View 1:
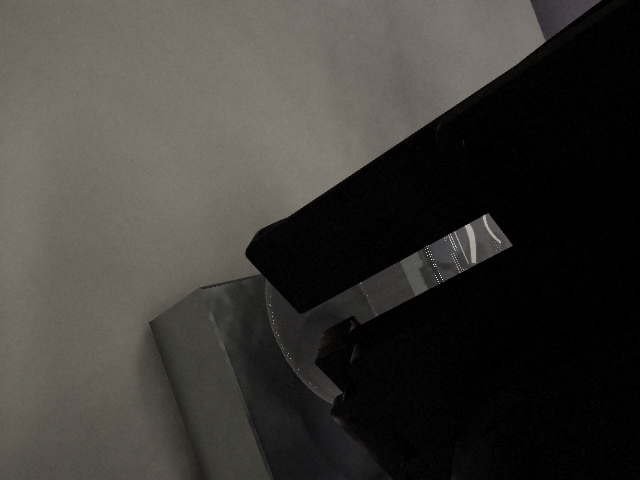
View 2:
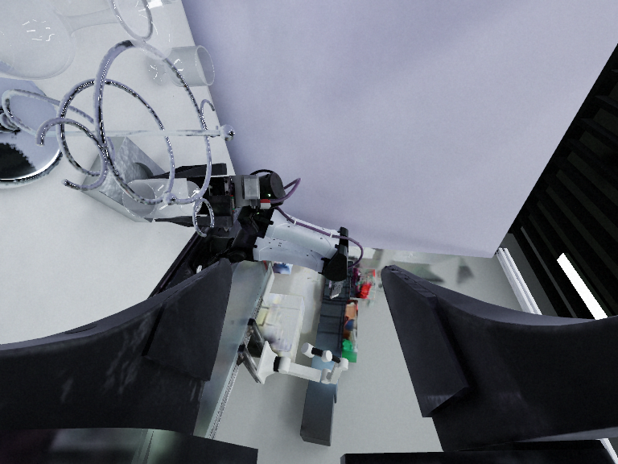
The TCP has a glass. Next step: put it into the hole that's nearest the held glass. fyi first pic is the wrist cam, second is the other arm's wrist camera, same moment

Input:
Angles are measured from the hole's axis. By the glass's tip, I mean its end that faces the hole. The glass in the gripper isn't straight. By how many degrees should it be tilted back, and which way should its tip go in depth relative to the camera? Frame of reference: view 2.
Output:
7.1°, tip toward the camera

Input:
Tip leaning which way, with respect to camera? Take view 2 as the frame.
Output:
Away from the camera.

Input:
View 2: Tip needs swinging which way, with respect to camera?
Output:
Toward the camera.

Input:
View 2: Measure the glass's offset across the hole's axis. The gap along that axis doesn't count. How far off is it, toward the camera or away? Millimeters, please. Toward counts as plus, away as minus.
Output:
+6.9 mm

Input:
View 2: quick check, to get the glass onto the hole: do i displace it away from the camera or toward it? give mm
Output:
away from the camera, 6.9 mm

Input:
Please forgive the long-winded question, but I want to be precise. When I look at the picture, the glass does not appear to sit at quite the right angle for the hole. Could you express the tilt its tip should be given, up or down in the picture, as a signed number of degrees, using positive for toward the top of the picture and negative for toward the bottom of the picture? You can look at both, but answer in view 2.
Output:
+2.6°

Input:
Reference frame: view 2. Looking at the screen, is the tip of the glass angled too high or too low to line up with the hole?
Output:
Too low

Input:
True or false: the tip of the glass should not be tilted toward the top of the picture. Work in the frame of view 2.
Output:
False

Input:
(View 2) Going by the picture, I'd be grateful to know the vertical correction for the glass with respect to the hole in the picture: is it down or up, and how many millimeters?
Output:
Up, 29.2 mm

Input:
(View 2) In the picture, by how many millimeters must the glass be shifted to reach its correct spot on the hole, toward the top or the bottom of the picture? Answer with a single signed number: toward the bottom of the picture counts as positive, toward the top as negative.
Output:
-29.2 mm
